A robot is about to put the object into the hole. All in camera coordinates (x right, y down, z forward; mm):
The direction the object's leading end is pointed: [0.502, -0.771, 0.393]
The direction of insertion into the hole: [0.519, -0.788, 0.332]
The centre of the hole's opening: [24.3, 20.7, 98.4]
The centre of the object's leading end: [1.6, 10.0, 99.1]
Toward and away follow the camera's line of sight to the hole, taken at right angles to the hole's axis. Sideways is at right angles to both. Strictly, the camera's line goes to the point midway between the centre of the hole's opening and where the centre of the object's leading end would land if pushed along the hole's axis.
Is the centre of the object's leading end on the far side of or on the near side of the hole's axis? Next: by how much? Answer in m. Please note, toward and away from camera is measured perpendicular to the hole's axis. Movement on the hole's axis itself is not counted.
0.003 m to the near side
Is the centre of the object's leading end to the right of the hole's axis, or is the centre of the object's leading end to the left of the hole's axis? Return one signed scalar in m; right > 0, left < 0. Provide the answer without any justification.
-0.025
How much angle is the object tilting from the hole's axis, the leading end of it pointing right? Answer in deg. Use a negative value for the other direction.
-1
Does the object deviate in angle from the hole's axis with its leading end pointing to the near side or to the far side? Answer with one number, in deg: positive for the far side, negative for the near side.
4
